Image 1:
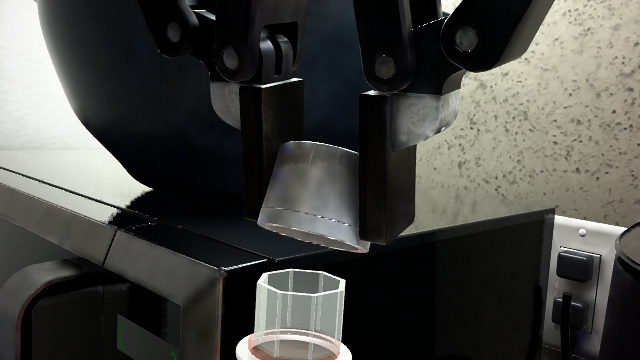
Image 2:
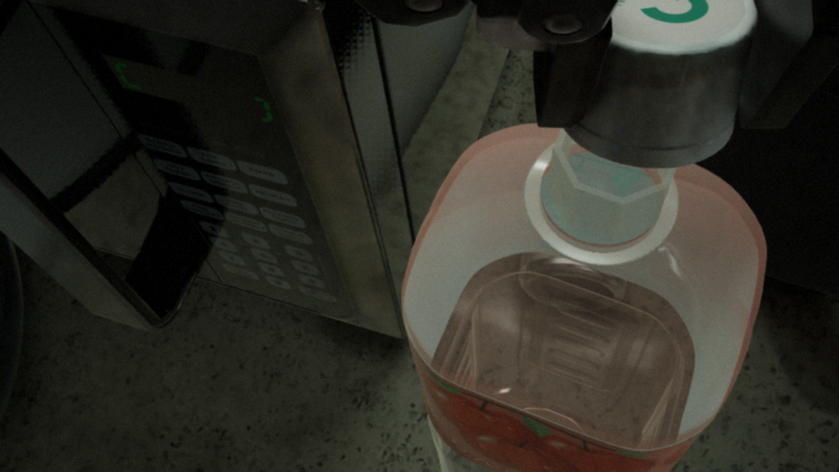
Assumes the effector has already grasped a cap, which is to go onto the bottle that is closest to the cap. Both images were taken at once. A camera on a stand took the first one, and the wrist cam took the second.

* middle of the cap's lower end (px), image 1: (312, 238)
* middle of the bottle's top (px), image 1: (302, 281)
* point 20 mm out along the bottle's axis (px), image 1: (306, 210)
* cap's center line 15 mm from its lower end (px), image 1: (325, 185)
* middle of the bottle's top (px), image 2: (619, 146)
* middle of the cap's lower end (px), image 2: (644, 116)
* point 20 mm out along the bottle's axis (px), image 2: (634, 88)
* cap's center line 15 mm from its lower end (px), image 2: (656, 44)
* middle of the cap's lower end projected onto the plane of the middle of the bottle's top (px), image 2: (634, 151)
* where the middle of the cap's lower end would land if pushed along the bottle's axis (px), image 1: (309, 284)
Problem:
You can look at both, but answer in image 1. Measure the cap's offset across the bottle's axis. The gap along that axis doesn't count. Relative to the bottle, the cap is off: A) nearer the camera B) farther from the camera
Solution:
A
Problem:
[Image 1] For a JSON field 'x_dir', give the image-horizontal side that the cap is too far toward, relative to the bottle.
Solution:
right
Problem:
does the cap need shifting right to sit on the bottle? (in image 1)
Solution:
no
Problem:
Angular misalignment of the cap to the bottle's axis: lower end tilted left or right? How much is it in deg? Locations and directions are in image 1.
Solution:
11 degrees left
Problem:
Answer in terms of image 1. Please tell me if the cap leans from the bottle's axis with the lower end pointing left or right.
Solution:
left
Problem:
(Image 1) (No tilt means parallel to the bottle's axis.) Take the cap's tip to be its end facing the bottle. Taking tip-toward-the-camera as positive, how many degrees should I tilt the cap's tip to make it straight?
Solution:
-18 degrees
